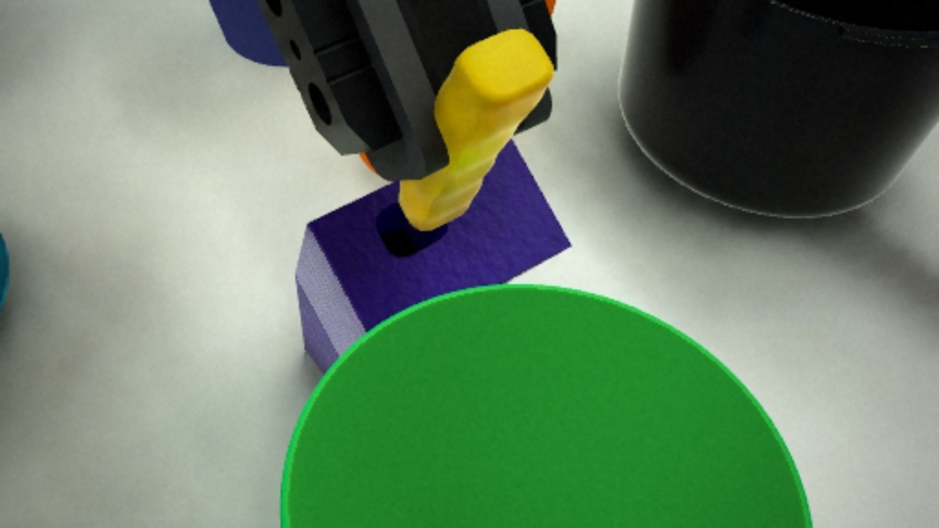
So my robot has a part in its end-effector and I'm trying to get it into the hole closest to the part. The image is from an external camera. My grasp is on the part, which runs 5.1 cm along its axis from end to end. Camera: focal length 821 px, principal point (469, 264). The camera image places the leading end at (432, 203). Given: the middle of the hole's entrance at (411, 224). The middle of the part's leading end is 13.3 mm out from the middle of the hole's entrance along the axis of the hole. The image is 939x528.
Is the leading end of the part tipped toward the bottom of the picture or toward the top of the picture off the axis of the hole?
Down
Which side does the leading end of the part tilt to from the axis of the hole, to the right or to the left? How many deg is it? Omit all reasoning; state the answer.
Right, 1°
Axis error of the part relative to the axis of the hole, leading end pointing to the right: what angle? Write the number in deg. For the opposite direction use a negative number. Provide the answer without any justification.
1
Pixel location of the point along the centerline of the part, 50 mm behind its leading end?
(505, 64)
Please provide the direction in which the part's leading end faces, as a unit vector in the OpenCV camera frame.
[-0.23, 0.28, 0.93]
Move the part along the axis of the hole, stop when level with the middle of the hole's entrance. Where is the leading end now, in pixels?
(418, 221)
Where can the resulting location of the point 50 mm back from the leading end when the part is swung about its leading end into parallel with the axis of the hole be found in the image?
(514, 98)
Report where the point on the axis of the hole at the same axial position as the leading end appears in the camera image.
(425, 206)
